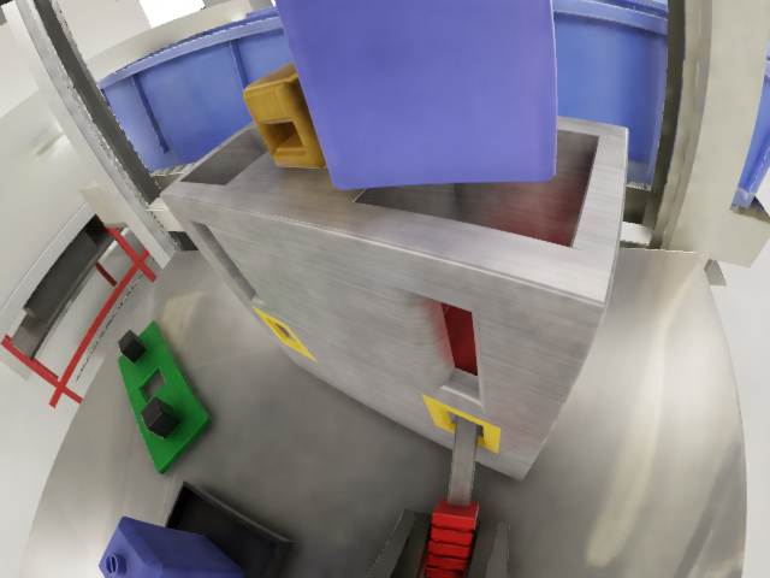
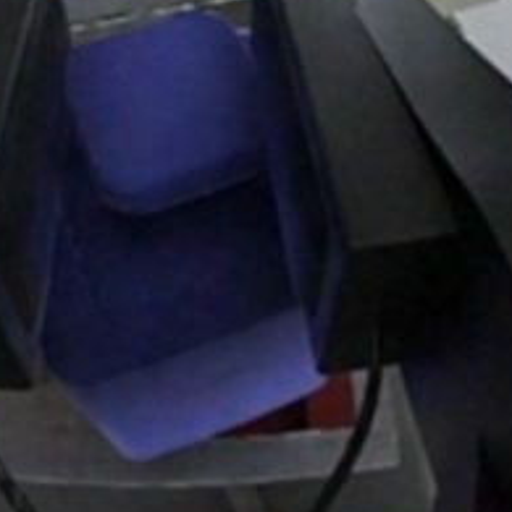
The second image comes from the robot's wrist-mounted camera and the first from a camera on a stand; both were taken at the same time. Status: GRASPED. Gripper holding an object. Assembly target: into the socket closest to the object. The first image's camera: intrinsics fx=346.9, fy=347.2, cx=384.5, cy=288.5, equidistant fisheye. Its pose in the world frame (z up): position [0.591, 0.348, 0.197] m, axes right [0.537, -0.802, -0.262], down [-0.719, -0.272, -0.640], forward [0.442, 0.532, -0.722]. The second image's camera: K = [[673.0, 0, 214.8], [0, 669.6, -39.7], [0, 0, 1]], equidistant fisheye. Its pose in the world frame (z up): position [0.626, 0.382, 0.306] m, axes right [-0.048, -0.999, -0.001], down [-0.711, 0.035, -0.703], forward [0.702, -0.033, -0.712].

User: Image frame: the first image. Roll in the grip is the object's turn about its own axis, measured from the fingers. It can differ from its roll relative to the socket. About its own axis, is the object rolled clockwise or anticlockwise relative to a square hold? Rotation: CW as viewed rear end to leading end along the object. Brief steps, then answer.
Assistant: Across its leading end, its midline runs from (358, 150) to (542, 140)
Square in the fingers, that would run from (371, 139) to (541, 152)
So it's rolled about 20° anticlockwise
=> Anticlockwise

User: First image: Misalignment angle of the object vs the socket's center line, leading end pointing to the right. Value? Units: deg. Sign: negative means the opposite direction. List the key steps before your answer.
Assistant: Leading end at (447, 142)
30 mm back along its center line: (426, 16)
If it were straight, that would be at (419, 18)
The difference has a component of 6.8 px to the right
At about 4.9 px/mm, that's 6.8 / 4.9 = 1.4 mm
Its rear end leans asin(1.4 / 30) = 3° that way, so its leading end points to the left
=> -3

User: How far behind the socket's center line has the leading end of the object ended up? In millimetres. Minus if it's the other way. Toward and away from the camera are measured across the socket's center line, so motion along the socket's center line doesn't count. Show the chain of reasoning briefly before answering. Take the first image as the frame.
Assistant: The first image: leading end at (447, 142), socket at (488, 160)
The second image: leading end at (190, 339), socket at (236, 338)
Let g be the gap along the axis, d the offset away from the first image's camera, and s the offset to the right in the first image
s ≈ -9.0 mm
In the first image it looks 5.2 mm out along the axis: 0.87 g + 0.49 d + 0.03 s = 5.2
In the second image it looks -1.6 mm out along the axis: 0.22 g + 0.78 d + 0.58 s = -1.6
Solving: g = 4.4 mm, d = 3.4 mm
=> 3.4

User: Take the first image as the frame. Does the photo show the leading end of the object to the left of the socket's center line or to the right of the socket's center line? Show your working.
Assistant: Leading end at (447, 142), socket at (488, 160)
Gap along the axis ≈ 4.3 mm
Pushed straight in, it lands at (450, 157)
Its miss has a component of 37.5 px to the left
Scale that way ≈ 4.17 px/mm
Offset = 37.5 / 4.17 = 9.0 mm
=> Left

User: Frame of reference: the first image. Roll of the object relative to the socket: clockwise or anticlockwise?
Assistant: Anticlockwise

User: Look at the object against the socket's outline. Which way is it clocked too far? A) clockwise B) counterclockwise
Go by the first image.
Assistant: B

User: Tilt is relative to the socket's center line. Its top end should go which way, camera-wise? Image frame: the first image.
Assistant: Toward the camera.

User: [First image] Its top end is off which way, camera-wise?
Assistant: Away from the camera.
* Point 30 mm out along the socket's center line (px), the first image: (469, 33)
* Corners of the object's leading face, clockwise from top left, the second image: (59, 290), (244, 224), (333, 382), (127, 466)
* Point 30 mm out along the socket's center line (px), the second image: (240, 303)
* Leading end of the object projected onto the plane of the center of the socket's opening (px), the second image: (191, 343)

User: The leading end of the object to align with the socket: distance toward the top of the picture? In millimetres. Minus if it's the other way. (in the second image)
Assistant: 1.3

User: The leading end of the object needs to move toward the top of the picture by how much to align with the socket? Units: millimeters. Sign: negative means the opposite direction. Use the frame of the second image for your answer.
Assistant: 1.3

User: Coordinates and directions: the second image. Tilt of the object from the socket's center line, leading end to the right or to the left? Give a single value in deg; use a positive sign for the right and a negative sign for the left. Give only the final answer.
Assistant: 0
